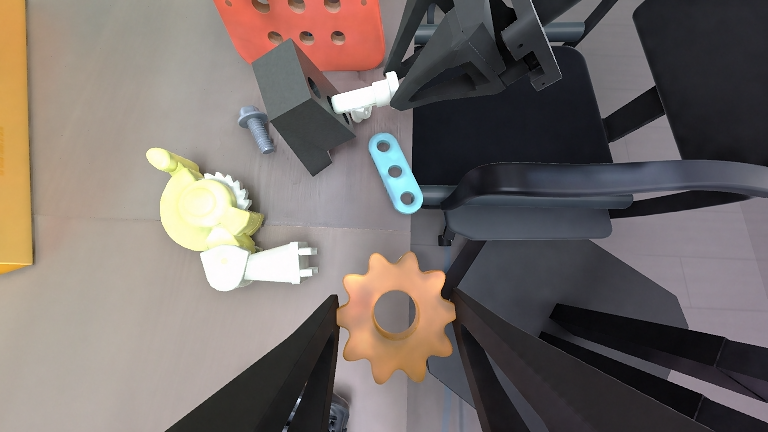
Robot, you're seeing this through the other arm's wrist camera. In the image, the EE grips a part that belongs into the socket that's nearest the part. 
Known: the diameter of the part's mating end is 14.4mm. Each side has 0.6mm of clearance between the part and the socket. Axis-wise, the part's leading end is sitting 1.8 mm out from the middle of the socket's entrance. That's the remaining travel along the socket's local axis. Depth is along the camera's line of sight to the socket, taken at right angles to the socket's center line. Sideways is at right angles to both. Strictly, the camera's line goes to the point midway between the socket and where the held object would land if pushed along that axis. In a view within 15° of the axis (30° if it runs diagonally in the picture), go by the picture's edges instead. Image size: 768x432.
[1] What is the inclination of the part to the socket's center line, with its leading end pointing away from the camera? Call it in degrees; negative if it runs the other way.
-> -5

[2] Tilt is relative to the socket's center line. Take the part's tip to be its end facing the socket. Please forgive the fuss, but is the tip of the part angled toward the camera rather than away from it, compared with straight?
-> Yes

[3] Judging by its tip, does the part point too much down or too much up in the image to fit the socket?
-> up

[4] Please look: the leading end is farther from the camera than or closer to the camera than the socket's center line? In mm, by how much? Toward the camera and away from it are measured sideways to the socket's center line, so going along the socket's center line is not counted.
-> Hard to tell from this view: probably between 7.0 mm closer and 8.0 mm farther. A closer look or another angle would help.

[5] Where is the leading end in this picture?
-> (333, 105)

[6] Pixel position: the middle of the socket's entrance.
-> (332, 104)

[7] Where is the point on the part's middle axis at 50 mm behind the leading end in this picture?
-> (391, 91)

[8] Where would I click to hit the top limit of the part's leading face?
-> (330, 96)

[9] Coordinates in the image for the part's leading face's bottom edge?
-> (336, 114)

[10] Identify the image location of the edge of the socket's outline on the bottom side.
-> (336, 113)

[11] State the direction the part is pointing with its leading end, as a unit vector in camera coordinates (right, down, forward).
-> [-0.98, 0.21, 0.06]

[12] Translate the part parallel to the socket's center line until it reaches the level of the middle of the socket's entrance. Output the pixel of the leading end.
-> (331, 106)

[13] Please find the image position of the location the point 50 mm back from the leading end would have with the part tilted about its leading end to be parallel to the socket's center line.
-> (387, 76)
